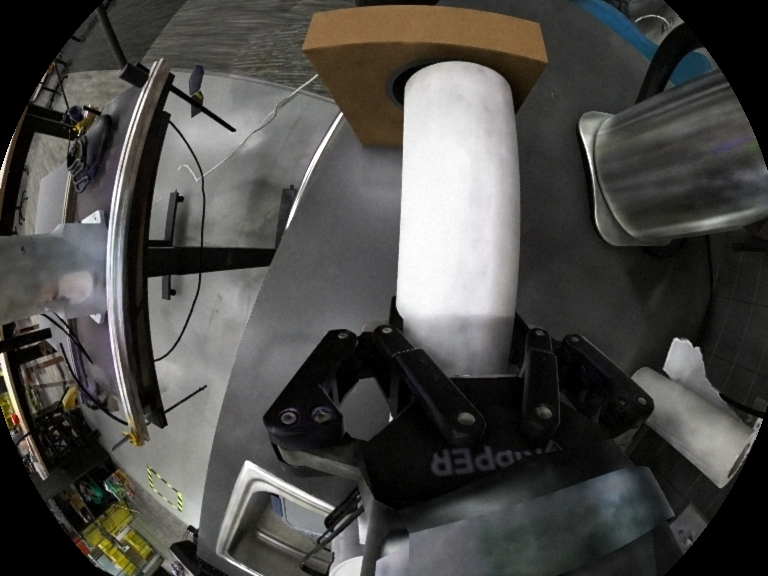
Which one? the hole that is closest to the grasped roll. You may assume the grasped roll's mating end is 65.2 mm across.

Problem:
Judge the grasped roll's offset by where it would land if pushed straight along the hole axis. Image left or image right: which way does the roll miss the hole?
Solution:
Image right
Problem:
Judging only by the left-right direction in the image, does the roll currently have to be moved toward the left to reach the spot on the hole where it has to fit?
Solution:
Yes
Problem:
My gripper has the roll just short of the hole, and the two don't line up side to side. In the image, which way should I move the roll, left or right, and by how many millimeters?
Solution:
Left, 8 mm
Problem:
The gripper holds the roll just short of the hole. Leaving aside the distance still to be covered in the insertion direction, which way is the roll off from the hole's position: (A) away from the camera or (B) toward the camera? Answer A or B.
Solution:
B
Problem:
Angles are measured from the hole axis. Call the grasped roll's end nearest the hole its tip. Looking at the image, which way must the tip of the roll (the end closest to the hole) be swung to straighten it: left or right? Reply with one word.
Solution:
right
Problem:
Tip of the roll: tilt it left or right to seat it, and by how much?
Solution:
Right by 3°
